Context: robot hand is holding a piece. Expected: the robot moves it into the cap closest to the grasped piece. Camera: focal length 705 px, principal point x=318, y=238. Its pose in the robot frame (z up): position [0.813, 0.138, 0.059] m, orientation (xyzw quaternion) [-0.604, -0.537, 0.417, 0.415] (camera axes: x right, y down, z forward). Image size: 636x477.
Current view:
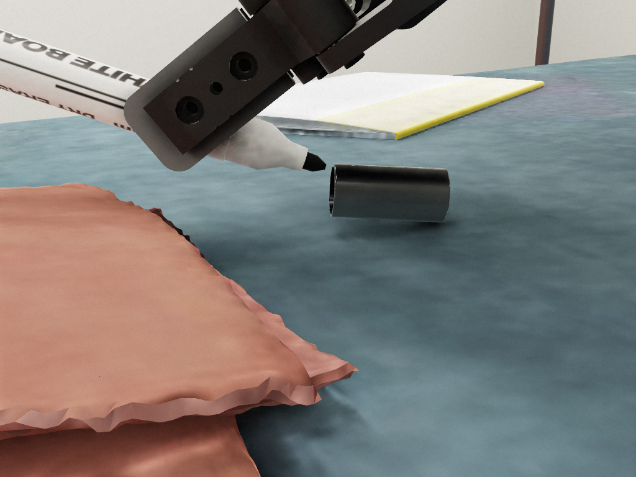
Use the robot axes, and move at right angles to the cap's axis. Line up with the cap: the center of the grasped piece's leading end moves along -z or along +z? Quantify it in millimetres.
-z, 7 mm
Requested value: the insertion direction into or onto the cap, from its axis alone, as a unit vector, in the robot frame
[0.01, 0.99, -0.12]
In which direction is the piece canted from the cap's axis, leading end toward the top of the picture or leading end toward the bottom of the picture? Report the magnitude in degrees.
Down, 15.5 degrees
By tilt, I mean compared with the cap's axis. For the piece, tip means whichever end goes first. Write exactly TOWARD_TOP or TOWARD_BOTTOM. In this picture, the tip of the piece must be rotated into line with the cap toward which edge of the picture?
TOWARD_TOP
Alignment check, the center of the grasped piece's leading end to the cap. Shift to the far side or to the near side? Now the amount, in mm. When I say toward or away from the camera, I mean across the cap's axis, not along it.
Unclear from this view: somewhere between 0 mm and 12 mm to the far side. I'd look again from closer, or from another side.
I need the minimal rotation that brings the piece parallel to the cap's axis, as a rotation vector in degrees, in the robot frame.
[16, 0, 1]
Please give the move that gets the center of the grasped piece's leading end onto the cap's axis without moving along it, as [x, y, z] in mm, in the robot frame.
[-3.1, -0.8, -7.0]
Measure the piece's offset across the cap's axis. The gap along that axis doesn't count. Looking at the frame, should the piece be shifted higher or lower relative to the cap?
Lower
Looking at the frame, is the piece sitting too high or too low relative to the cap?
Too high
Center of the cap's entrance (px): x=332, y=190
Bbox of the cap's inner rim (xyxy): [329, 166, 334, 214]
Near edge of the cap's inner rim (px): x=334, y=190
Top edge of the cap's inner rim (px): x=333, y=166
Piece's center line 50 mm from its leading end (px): x=142, y=106
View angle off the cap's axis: 84.3 degrees
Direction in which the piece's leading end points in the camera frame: [0.94, 0.30, 0.14]
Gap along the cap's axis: 3 mm
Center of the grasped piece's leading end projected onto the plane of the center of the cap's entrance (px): x=334, y=167
